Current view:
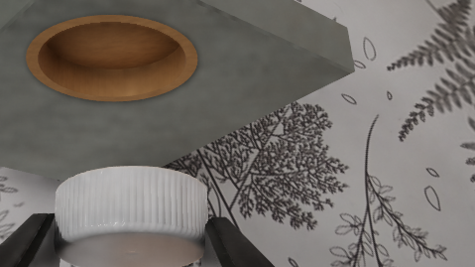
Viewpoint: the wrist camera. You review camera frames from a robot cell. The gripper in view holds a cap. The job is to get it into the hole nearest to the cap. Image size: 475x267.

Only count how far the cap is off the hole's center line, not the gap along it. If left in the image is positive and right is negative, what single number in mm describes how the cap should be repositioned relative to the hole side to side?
+4 mm
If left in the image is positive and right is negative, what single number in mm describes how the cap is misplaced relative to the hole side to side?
-4 mm
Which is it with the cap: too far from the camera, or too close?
Too far from the camera, 8 mm.
